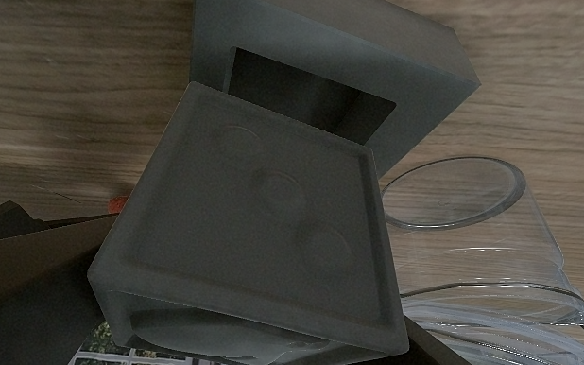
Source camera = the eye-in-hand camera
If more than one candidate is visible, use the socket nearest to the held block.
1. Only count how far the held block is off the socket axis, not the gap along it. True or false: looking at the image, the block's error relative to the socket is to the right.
False
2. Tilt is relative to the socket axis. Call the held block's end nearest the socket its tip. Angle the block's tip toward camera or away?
toward
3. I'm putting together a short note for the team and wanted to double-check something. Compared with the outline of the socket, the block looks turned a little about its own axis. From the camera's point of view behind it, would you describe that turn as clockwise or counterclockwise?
Clockwise
